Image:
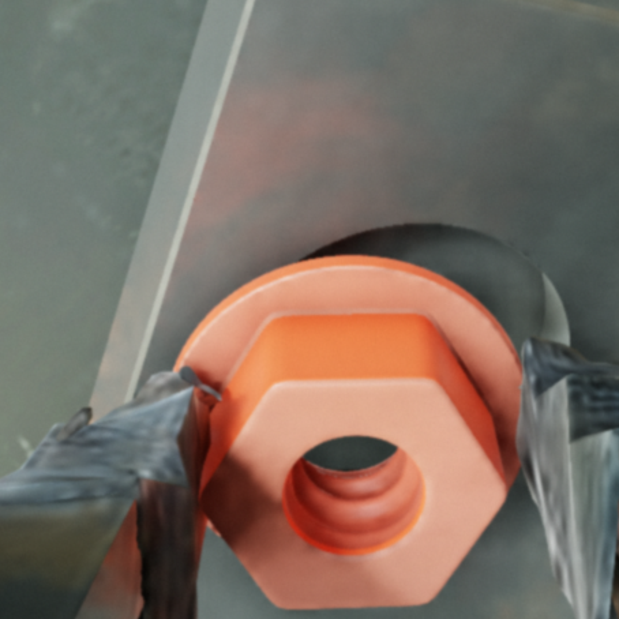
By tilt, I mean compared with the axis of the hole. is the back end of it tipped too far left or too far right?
left
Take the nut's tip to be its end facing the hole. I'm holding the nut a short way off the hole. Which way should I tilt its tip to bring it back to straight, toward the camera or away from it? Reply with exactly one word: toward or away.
toward
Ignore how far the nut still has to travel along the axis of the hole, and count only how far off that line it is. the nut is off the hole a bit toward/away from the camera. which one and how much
toward, 7 mm
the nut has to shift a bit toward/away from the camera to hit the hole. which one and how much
away, 7 mm
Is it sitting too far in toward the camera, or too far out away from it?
Too far in toward the camera
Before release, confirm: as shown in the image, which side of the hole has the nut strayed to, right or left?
Left
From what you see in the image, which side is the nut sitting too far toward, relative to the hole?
The left
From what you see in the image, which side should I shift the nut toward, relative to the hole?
The right
